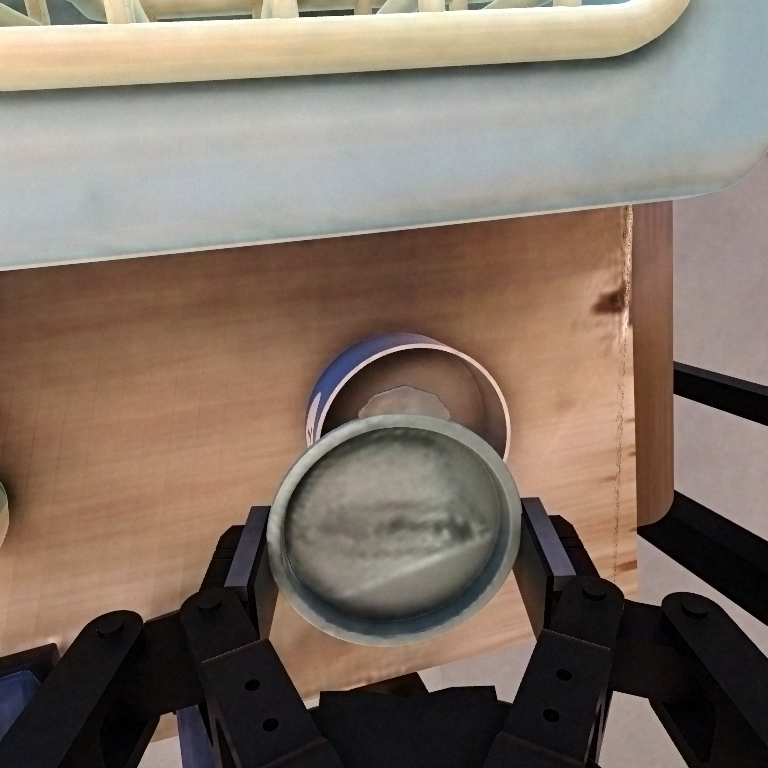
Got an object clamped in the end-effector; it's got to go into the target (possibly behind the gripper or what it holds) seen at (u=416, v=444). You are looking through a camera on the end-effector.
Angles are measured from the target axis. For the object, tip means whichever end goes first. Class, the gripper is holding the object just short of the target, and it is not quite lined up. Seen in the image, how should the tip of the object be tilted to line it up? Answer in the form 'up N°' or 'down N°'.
down 3°
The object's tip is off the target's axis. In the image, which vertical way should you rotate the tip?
Down
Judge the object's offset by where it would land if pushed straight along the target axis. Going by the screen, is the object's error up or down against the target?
The error is down on the screen.
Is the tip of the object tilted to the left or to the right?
The tip is tilted to the right.
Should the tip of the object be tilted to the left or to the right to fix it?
The tip should be tilted to the left.
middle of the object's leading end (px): (393, 521)
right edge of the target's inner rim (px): (507, 437)
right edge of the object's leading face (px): (496, 516)
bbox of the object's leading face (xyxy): [286, 420, 496, 612]
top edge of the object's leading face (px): (394, 420)
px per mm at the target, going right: 3.2
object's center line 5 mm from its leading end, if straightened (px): (398, 529)
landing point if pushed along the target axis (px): (371, 486)
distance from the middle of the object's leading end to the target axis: 18.5 mm
